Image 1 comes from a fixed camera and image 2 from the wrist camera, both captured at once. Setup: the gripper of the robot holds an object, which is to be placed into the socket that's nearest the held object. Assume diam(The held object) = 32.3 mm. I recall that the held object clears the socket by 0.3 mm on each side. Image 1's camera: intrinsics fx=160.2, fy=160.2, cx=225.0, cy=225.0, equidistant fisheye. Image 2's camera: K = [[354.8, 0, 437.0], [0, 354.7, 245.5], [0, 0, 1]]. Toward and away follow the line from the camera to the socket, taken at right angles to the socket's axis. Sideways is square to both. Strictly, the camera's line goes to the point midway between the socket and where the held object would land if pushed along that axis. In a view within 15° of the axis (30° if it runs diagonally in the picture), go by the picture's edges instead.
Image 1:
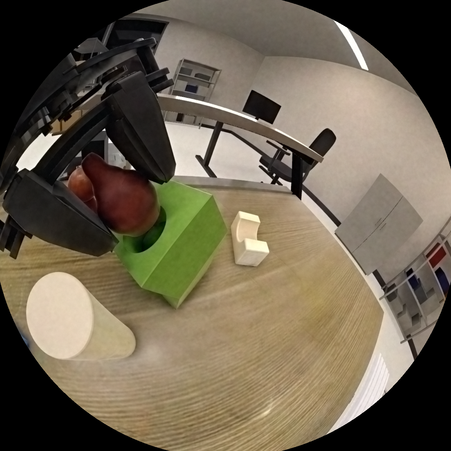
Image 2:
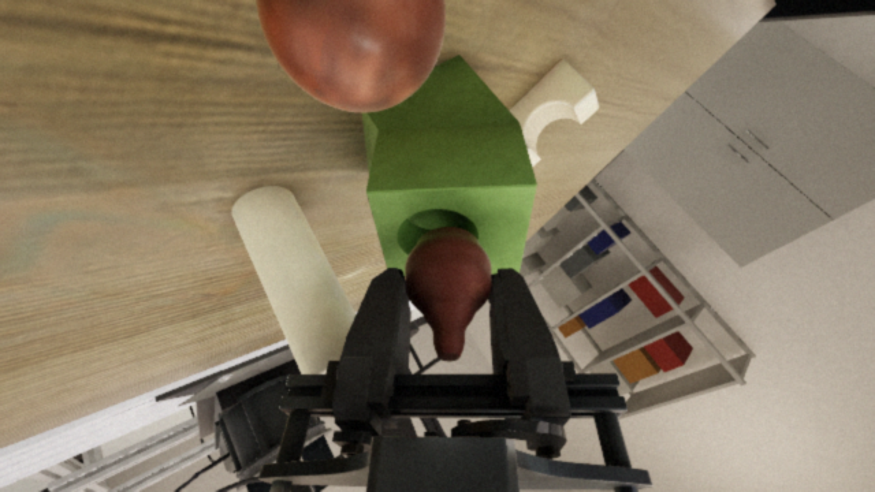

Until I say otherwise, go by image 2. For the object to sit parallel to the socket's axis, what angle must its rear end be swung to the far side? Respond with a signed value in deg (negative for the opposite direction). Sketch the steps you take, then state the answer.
If it were straight, the object would be seen about 50° from end-on
It's seen about 49° from end-on
Its rear end leans 50 - 49 = 1° to the near side, so its leading end points to the far side
Answer: 1
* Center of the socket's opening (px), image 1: [142, 226]
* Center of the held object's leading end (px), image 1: [142, 216]
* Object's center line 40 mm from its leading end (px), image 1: [92, 165]
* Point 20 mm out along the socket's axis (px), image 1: [120, 206]
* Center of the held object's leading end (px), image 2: [447, 249]
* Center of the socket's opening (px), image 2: [437, 238]
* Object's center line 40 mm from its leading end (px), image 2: [449, 343]
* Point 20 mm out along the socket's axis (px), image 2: [437, 279]
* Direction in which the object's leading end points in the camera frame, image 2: [0.01, -0.75, 0.66]
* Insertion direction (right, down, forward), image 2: [0.00, -0.76, 0.65]
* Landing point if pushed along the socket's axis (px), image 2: [447, 239]
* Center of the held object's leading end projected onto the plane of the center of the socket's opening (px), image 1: [147, 221]
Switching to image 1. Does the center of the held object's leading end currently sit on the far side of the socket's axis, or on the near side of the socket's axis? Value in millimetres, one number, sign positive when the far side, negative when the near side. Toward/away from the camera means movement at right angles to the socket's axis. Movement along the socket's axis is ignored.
-0.3
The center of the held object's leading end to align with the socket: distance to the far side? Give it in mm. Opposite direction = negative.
0.3
